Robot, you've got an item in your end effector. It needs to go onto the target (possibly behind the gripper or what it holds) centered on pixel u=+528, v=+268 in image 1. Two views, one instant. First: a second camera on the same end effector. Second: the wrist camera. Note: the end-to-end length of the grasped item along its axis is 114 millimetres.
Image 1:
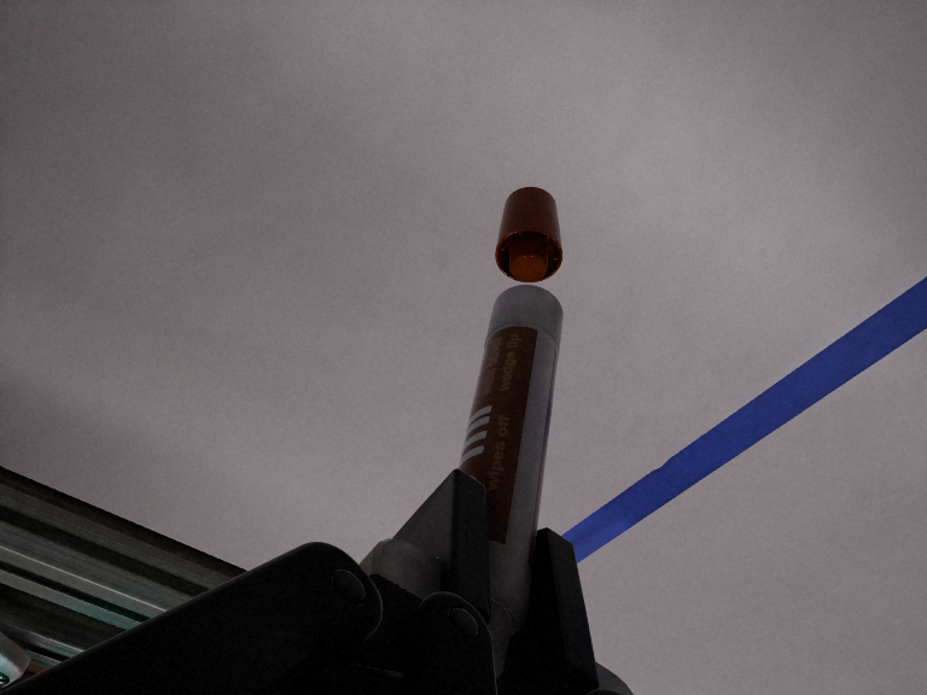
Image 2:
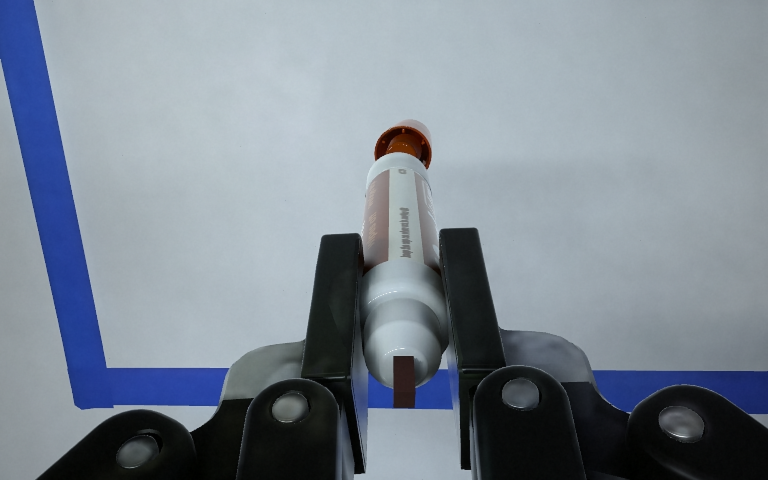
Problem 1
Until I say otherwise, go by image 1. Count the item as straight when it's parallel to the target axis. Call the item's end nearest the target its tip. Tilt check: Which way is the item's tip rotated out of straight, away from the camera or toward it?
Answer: The tip is rotated 6° away from the camera.
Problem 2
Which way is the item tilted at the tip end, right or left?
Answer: Right
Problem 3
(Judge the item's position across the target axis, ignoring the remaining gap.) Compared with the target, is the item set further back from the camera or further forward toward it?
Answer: Further forward
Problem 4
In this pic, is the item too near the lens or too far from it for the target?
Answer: Too near
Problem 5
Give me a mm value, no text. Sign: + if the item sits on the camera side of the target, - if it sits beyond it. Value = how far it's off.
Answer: 3
